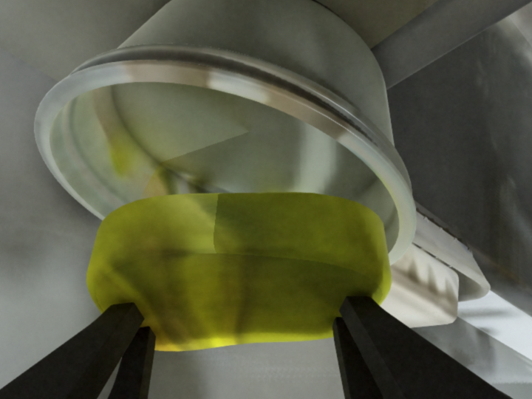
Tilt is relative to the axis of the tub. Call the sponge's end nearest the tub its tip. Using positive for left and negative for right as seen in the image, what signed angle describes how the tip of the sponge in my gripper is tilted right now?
14°
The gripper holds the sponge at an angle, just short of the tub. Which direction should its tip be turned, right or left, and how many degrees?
Right, 14 degrees
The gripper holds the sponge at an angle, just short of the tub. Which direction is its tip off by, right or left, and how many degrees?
Left, 14 degrees
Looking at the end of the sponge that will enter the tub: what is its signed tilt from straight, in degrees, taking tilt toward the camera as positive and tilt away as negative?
-6°
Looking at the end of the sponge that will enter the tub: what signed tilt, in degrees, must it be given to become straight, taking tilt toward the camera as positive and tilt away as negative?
6°
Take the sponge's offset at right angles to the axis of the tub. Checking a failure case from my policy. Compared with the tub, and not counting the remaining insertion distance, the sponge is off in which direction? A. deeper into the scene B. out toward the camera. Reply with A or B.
B
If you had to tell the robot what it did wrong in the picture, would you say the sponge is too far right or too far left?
I'd say it's too far right.
